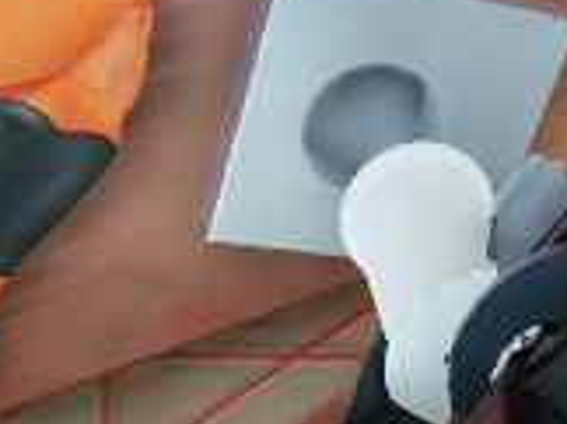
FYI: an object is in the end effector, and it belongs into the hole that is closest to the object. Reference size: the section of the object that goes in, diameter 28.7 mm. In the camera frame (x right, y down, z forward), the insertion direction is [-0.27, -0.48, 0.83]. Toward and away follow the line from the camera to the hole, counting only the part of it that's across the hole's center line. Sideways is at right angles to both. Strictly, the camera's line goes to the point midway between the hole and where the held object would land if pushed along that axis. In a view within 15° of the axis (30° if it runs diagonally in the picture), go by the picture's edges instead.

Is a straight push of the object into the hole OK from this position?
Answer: Not yet. Swing the object's rear end 7° farther from the camera, pivoting on its leading end. Shift the object 3.6 mm closer to the camera. Then push it straight in.
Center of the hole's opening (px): (372, 130)
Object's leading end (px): (416, 211)
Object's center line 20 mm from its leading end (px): (441, 263)
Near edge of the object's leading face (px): (383, 149)
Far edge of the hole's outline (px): (400, 183)
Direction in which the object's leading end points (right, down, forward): [-0.21, -0.40, 0.89]
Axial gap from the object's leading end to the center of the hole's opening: 27.3 mm
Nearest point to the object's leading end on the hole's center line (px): (408, 197)
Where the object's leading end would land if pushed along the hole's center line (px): (379, 143)
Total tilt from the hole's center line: 7°
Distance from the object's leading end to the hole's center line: 3.6 mm
